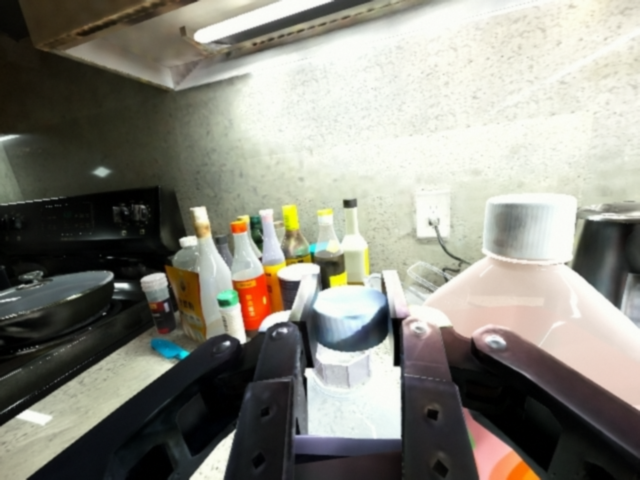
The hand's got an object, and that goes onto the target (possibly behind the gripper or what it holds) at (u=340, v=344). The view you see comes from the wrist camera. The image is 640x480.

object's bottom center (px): x=350, y=329
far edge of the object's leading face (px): x=347, y=311
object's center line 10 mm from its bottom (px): x=348, y=307
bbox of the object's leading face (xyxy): [312, 311, 388, 353]
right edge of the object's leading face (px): x=388, y=327
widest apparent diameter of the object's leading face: 76 px
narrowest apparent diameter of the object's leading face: 41 px
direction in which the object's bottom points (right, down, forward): [0.09, 0.98, 0.19]
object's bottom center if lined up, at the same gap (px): x=339, y=330
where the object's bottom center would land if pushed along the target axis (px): x=351, y=343
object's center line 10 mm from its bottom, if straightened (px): x=348, y=308
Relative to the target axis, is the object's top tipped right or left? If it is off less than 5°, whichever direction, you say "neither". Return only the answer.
neither
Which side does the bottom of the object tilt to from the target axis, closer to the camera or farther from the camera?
closer
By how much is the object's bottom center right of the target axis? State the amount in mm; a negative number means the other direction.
4.8
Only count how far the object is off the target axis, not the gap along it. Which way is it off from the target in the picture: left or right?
Right
